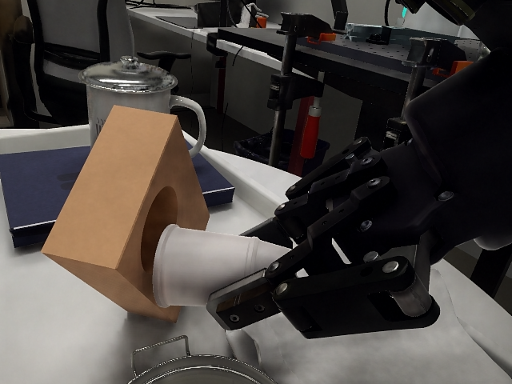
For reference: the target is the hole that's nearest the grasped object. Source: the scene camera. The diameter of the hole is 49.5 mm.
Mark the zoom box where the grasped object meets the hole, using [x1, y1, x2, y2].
[60, 154, 290, 384]
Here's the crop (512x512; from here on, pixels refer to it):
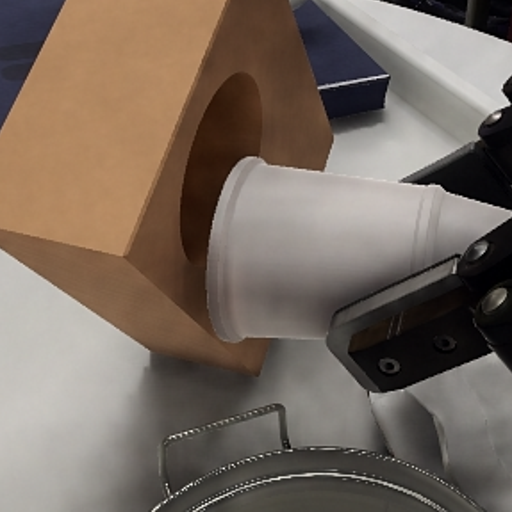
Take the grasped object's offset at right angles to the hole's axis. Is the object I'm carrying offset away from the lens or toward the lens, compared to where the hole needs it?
It's offset away from the lens.
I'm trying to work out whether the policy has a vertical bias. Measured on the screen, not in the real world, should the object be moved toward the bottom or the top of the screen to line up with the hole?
Top
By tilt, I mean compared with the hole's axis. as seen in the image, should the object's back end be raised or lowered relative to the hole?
it should be lowered.
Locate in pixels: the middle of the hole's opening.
(224, 168)
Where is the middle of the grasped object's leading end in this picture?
(239, 247)
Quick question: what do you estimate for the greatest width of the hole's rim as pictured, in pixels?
200 px
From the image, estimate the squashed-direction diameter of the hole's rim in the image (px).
69 px
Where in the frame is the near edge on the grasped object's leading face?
(207, 244)
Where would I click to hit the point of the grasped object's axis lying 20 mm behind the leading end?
(317, 254)
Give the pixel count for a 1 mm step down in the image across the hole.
4.0
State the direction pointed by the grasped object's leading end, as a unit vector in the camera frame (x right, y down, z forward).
[-0.99, -0.06, 0.12]
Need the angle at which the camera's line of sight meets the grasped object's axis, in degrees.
72°
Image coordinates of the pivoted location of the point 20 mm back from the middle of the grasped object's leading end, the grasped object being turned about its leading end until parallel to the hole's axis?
(315, 264)
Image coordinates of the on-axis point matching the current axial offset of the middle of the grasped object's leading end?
(251, 174)
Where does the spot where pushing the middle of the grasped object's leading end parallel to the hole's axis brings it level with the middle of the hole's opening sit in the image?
(213, 241)
